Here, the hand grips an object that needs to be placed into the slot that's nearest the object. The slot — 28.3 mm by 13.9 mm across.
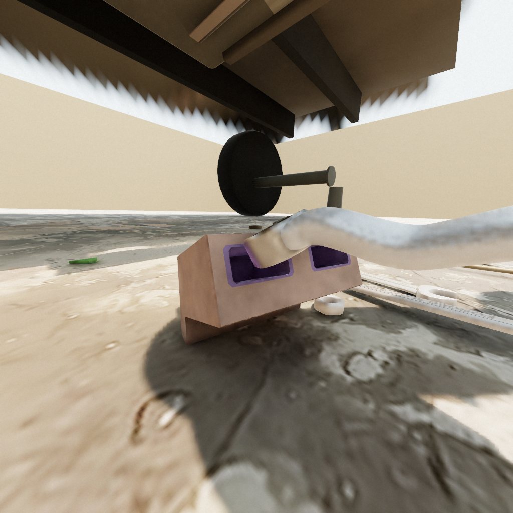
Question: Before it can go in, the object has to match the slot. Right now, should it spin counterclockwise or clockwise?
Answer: clockwise
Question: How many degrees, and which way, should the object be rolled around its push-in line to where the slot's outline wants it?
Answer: 22° clockwise.
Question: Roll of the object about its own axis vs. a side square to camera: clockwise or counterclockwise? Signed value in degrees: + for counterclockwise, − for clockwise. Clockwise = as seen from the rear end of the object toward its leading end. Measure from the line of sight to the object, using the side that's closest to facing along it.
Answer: 9
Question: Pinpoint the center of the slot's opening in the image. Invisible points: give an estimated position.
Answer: [261, 261]
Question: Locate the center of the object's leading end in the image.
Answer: [261, 246]
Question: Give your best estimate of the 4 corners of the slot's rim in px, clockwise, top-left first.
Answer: [228, 247], [285, 243], [290, 273], [233, 284]
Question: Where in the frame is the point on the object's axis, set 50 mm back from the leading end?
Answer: [392, 197]
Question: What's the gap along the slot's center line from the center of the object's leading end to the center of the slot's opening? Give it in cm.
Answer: 0.06 cm
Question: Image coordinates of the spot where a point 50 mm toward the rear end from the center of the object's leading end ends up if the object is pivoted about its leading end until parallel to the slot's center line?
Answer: [392, 196]
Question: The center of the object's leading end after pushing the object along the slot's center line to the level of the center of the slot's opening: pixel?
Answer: [260, 246]
